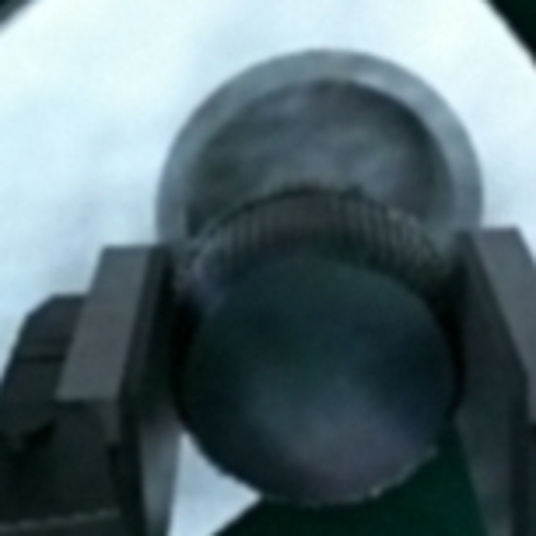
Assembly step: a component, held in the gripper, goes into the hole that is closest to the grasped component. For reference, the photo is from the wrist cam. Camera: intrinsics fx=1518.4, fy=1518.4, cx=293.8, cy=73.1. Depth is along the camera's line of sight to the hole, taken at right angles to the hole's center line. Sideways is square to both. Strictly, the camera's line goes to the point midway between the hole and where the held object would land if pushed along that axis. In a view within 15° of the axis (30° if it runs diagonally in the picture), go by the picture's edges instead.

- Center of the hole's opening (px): [321, 211]
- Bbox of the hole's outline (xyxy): [185, 78, 453, 338]
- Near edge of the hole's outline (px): [266, 91]
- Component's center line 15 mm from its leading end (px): [317, 376]
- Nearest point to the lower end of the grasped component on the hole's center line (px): [336, 239]
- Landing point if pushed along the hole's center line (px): [299, 274]

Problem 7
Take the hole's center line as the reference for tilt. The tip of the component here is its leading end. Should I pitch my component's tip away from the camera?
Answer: Yes.

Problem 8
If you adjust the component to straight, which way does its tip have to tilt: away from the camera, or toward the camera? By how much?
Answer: Away from the camera, 2 degrees

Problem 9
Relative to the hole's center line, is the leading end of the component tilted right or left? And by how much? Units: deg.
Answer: Right, 8 deg

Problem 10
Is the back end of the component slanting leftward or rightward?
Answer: It slants leftward.

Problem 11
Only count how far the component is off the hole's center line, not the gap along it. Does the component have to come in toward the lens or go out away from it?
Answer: in

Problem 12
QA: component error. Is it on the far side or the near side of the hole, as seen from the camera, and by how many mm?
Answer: Far side, 5.7 mm

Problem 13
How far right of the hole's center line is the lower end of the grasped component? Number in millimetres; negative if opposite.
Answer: -5.3

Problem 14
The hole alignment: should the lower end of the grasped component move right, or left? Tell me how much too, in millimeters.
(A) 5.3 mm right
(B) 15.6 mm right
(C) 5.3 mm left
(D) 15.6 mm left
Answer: A
